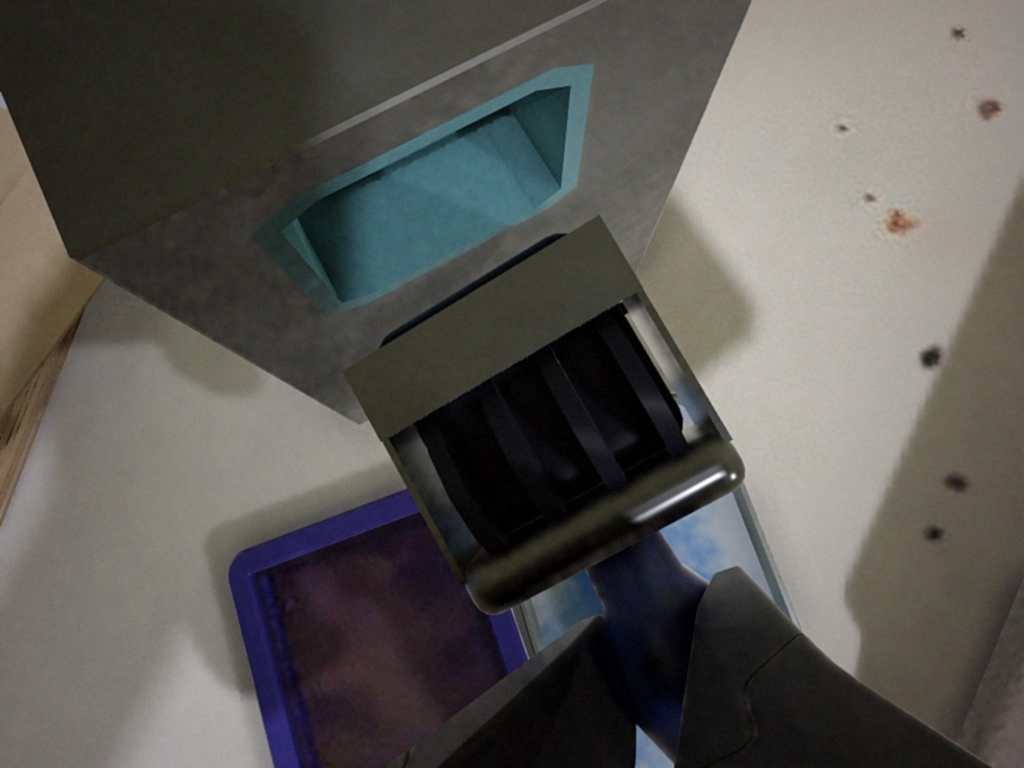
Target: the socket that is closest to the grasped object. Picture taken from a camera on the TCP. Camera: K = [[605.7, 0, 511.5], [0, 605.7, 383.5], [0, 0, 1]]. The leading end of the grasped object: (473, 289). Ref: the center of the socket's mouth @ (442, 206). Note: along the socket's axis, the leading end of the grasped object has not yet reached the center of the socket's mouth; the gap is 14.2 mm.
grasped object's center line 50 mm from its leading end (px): (642, 584)
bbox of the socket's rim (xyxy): [273, 72, 572, 308]
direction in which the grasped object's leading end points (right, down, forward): [-0.49, -0.87, 0.08]
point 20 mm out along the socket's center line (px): (505, 312)
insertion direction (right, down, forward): [-0.49, -0.85, 0.21]
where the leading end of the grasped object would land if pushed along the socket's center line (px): (430, 215)
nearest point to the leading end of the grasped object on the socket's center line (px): (486, 281)
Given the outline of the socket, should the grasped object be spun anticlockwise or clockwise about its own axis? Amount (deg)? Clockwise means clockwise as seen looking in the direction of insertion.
clockwise, 12 degrees
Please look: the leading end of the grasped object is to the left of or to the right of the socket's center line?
left
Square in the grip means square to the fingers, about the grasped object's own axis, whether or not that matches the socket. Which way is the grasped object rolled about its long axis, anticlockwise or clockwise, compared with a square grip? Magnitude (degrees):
clockwise, 16 degrees
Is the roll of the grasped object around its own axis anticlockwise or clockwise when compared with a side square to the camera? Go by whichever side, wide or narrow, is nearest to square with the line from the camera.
anticlockwise
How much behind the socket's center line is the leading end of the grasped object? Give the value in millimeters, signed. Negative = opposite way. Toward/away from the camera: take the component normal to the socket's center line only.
0.3
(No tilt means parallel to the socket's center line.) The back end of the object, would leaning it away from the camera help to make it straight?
No
